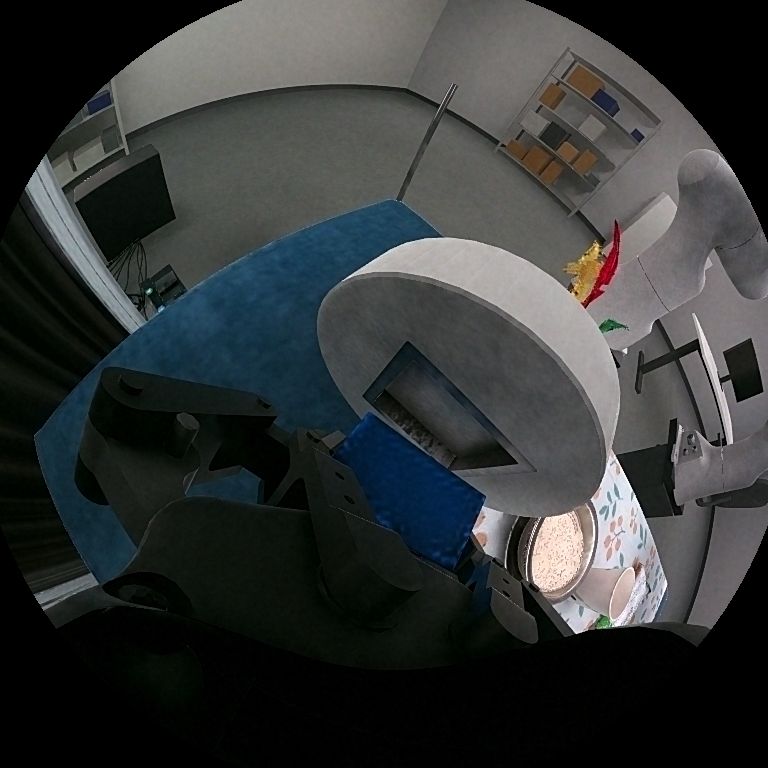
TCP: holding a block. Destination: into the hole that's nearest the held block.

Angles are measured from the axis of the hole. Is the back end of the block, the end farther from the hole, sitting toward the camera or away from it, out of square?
Toward the camera

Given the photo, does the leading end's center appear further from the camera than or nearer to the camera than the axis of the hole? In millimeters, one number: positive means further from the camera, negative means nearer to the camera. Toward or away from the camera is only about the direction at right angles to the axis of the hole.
9.9

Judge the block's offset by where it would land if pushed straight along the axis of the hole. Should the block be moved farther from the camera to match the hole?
No

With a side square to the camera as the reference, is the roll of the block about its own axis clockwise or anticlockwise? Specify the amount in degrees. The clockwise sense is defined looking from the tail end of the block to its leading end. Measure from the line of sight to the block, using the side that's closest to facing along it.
Clockwise, 12°

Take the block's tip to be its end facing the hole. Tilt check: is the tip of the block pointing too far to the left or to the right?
left

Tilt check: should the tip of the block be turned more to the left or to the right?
right

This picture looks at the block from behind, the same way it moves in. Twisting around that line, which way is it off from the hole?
Counterclockwise.

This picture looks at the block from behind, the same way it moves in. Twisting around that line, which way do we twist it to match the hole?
Clockwise.
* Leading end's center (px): [402, 474]
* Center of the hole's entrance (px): [435, 428]
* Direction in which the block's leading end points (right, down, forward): [0.51, -0.62, 0.60]
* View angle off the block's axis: 66°

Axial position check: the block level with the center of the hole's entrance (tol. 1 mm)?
No
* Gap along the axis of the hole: 27.0 mm
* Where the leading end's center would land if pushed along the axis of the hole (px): [432, 436]
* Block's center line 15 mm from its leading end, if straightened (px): [383, 497]
